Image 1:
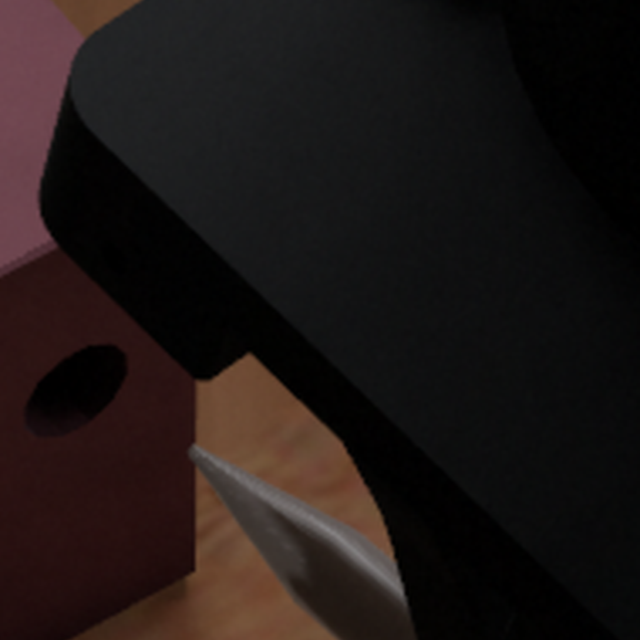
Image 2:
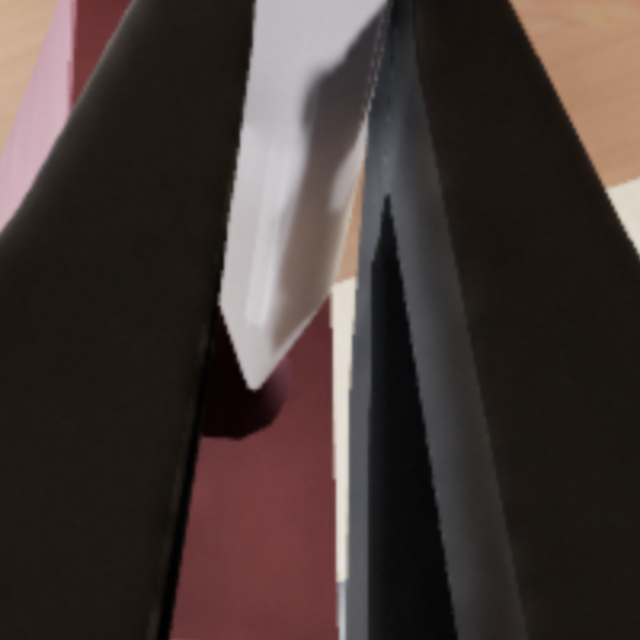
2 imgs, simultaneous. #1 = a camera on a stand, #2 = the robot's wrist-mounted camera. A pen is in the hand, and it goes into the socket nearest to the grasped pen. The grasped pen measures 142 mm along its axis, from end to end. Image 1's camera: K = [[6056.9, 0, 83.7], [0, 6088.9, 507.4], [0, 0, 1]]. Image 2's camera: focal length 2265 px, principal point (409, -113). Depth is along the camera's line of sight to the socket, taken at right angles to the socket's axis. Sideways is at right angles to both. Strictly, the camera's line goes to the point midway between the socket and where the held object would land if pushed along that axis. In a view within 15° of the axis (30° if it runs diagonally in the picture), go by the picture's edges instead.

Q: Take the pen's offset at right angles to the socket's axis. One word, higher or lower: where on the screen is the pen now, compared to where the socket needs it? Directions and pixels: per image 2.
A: lower
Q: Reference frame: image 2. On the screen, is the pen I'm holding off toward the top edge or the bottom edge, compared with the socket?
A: bottom
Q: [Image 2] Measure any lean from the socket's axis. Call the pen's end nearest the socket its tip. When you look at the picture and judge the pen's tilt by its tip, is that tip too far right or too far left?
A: The tip is too far right.
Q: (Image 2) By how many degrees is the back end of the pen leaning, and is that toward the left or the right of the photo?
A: 10.5°, toward the left.
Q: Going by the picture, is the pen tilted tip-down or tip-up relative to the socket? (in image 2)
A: tip-down
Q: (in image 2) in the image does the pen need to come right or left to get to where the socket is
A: right
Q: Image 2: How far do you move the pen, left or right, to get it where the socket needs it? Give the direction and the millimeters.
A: 1.3 mm right
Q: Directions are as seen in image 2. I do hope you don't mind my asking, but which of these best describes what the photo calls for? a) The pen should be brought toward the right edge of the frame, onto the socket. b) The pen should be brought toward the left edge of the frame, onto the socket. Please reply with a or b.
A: a
